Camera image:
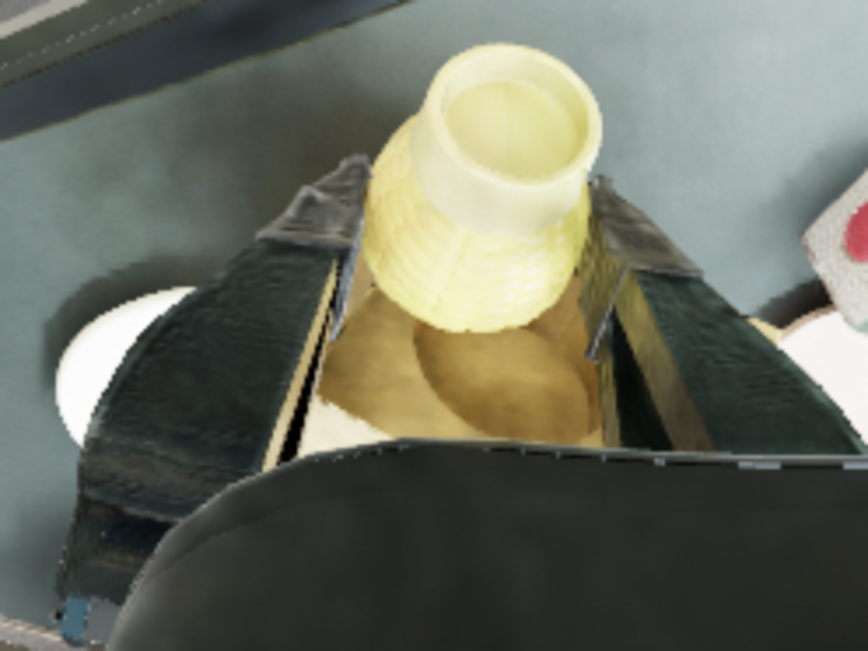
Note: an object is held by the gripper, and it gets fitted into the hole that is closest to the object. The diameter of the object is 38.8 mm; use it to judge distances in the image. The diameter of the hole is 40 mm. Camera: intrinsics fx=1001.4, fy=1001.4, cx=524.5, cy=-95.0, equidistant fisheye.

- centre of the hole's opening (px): [525, 345]
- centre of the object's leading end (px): [466, 236]
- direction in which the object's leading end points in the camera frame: [-0.23, 0.72, 0.66]
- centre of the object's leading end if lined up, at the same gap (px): [543, 314]
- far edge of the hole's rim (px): [559, 266]
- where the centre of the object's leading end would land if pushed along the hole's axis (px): [451, 270]
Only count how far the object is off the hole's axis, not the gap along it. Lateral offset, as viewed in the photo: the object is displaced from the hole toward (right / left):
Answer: Left
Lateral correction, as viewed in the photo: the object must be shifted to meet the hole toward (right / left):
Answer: Right
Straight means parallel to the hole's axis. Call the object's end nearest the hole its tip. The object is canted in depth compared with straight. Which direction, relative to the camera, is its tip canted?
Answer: Away from the camera
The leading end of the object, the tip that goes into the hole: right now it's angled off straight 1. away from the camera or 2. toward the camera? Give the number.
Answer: 1
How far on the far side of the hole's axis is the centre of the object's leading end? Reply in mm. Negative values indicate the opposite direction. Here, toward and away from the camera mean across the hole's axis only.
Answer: +8.3
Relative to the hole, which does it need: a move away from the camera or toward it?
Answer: toward
